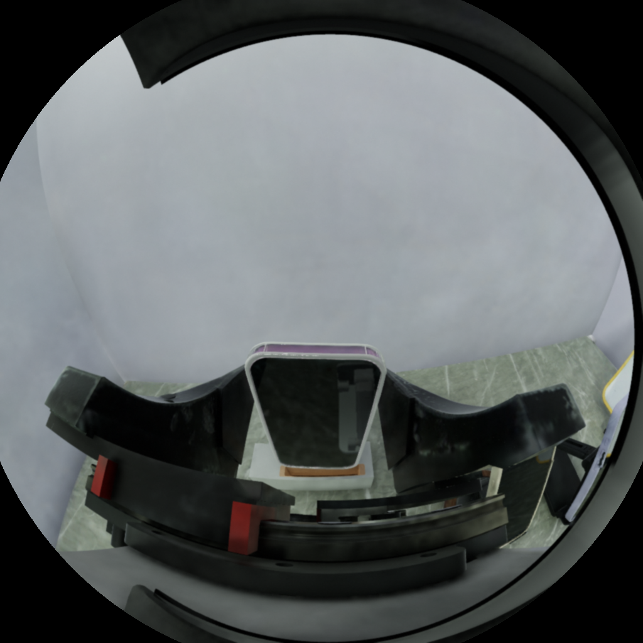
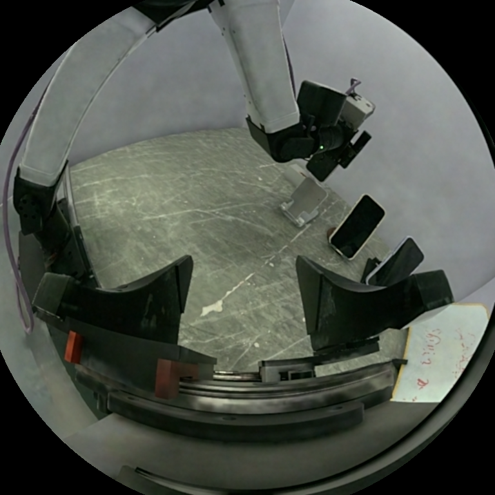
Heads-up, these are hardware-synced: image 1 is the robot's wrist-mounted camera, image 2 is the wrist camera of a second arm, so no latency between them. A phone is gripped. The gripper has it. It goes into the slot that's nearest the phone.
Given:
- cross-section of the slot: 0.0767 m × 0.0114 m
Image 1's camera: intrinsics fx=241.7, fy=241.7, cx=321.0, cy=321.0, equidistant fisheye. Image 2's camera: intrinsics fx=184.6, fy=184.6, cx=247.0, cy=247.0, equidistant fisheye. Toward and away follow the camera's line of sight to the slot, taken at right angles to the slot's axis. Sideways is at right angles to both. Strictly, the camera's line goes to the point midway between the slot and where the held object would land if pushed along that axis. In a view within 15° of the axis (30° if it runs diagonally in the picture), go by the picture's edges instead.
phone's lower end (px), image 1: [317, 464]
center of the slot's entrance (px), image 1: [321, 471]
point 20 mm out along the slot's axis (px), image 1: [320, 464]
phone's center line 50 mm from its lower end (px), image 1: [316, 442]
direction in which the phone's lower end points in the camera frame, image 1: [-0.01, 0.82, 0.57]
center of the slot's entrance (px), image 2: [310, 180]
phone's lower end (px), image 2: [312, 175]
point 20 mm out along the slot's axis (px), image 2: [314, 175]
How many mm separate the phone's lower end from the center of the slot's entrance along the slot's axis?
Hard to tell from this far: probably 7 to 34 mm. A closer look would settle it.
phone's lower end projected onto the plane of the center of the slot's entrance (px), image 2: [310, 180]
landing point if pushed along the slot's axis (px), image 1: [318, 469]
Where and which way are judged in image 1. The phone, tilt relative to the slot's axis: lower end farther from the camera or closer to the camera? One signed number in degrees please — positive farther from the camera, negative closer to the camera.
1
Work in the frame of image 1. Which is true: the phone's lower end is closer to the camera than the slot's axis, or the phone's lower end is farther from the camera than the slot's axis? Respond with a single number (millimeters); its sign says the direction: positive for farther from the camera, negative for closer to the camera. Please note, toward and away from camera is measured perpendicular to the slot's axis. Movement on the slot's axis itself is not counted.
3
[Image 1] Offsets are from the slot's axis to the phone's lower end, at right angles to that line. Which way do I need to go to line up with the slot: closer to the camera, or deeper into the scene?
Closer to the camera.
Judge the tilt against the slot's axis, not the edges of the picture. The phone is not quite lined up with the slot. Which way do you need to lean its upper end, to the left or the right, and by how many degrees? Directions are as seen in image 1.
To the left, 5°
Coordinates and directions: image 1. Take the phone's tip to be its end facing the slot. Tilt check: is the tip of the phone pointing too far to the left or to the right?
left
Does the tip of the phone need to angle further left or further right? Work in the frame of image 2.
Further right
